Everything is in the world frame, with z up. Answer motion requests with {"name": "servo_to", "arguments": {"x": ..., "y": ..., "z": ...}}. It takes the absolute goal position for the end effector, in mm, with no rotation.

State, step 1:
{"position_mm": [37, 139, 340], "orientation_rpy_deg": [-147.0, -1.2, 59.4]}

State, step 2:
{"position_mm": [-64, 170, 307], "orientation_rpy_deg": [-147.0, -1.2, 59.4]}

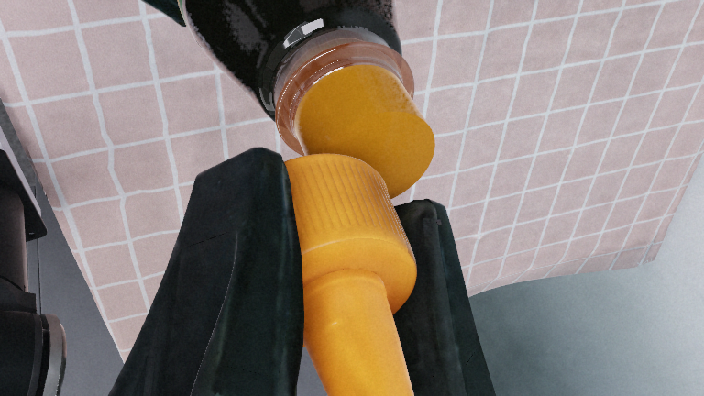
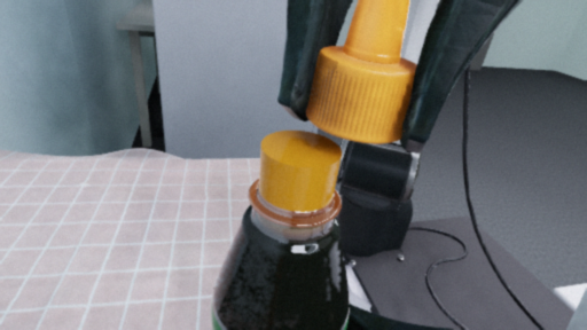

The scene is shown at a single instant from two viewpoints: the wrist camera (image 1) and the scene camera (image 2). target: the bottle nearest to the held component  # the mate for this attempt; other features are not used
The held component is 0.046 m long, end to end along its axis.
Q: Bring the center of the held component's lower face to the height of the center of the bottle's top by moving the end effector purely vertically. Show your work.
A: Now at [-64, 170, 307]
Move by [0, 0, -8]
x: -64 + 0 = -64
y: 170 + 0 = 170
z: 307 - 8 = 299
So: {"name": "servo_to", "arguments": {"x": -64, "y": 170, "z": 299}}

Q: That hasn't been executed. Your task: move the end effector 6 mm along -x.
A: {"name": "servo_to", "arguments": {"x": -70, "y": 170, "z": 307}}
